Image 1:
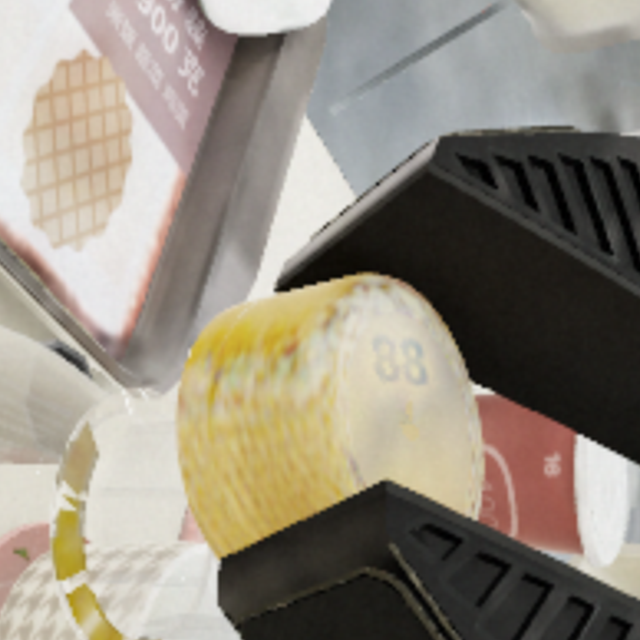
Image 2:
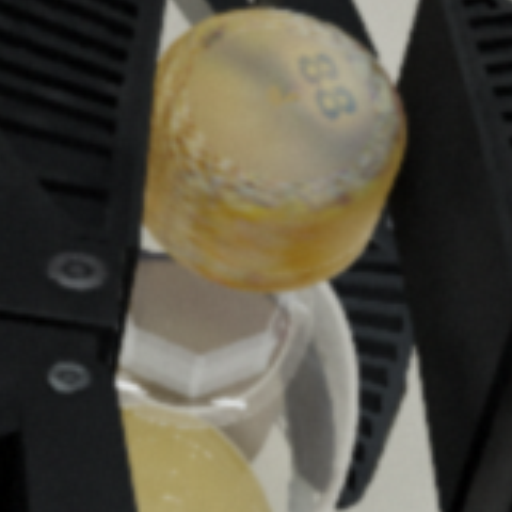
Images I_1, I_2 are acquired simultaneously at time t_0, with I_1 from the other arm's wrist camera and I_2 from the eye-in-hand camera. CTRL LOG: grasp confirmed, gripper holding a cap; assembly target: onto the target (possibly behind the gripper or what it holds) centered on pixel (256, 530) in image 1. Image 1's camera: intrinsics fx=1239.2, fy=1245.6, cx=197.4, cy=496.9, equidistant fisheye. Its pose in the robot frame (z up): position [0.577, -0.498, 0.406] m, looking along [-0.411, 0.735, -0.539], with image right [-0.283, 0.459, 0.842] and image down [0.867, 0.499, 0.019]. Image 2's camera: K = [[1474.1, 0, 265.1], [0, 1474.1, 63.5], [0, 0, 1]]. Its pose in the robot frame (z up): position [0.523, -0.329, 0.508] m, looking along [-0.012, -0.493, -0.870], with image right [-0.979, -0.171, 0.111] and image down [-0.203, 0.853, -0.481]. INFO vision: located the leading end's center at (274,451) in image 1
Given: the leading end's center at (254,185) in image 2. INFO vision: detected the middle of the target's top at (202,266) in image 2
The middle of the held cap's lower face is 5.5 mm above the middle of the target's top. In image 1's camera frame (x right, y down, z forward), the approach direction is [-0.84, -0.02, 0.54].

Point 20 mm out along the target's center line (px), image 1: (427,536)
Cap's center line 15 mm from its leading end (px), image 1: (398,428)
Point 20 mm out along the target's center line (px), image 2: (216,200)
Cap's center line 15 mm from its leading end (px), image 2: (278,110)
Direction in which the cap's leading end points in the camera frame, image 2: [-0.19, 0.63, 0.75]
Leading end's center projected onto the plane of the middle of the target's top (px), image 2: (249,203)
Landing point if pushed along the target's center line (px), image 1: (228,451)
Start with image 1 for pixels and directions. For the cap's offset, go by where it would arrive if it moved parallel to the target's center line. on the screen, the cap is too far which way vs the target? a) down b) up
b
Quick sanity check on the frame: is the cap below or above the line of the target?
Above
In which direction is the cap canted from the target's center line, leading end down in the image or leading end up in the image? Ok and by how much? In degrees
Down, 8 degrees
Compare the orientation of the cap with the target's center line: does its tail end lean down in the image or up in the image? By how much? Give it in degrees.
Up, 8 degrees
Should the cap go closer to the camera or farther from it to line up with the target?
Farther
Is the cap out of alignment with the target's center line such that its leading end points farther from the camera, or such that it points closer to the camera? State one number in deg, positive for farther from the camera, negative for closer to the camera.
9
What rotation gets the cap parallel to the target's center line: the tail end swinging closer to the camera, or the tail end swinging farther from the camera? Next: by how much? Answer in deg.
Farther, 9 degrees
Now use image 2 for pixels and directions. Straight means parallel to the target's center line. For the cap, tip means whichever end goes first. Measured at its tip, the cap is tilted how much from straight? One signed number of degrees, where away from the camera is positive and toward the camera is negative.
-12°
